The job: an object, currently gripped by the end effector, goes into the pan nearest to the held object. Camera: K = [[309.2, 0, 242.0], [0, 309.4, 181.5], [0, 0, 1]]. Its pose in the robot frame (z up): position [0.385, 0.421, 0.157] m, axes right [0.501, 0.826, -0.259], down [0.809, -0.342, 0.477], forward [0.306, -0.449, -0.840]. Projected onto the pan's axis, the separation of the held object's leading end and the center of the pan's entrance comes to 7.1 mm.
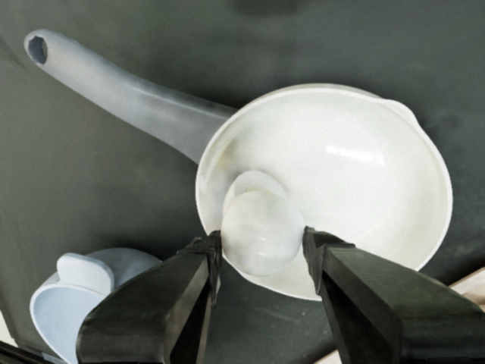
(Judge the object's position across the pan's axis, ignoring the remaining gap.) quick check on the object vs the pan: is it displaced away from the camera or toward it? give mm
away from the camera, 6.6 mm
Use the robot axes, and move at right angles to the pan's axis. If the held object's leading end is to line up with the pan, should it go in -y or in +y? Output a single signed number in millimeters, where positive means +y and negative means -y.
19.8
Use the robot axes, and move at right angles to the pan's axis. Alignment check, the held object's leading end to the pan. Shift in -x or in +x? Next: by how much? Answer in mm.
7.1 mm +x
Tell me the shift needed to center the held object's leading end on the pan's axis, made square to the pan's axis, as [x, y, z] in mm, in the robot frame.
[7.1, 19.8, 0.0]
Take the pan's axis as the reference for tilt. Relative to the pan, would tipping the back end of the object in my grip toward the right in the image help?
No
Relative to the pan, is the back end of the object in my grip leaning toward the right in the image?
Yes
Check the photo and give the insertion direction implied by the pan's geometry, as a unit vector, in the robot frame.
[0.00, 0.00, -1.00]
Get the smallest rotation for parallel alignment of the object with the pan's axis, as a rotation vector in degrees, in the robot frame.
[-2, -5, 0]
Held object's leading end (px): [263, 222]
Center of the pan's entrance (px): [309, 213]
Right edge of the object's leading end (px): [303, 231]
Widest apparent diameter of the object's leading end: 80 px
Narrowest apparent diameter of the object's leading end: 58 px
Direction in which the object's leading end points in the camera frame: [0.24, -0.56, 0.79]
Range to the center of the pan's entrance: 15.1 cm
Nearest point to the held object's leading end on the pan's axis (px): [308, 222]
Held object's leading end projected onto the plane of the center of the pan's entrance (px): [266, 214]
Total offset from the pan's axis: 21.0 mm
